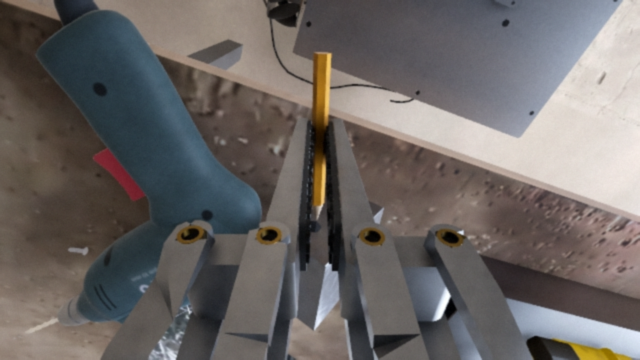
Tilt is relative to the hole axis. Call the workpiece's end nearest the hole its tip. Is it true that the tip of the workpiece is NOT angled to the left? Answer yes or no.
yes
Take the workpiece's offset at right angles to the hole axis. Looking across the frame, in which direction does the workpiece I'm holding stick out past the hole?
To the right.
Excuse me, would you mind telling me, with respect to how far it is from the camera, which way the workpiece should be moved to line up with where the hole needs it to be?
Nearer the camera
